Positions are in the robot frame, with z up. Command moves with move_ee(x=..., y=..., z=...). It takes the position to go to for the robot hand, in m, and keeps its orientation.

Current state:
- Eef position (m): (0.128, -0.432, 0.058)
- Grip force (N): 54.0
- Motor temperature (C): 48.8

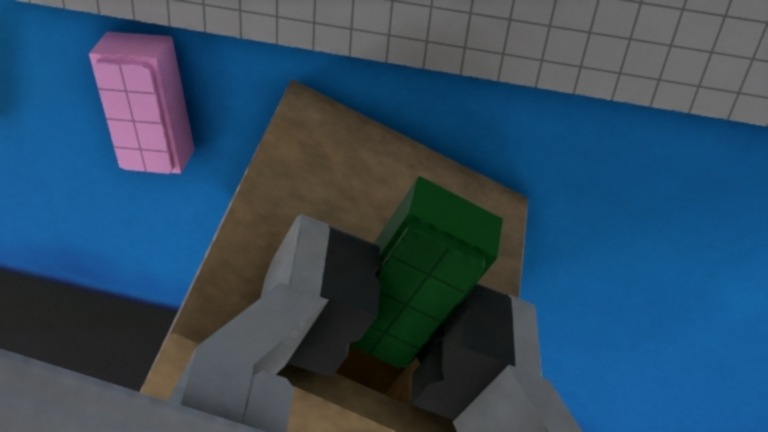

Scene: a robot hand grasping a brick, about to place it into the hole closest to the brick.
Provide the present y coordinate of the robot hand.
-0.432
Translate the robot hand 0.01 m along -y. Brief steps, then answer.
Now at (0.128, -0.432, 0.058)
Move by (0.000, -0.010, 0.000)
x: 0.128 + 0.000 = 0.128
y: -0.432 - 0.010 = -0.442
z: 0.058 + 0.000 = 0.058
Answer: move_ee(x=0.128, y=-0.442, z=0.058)
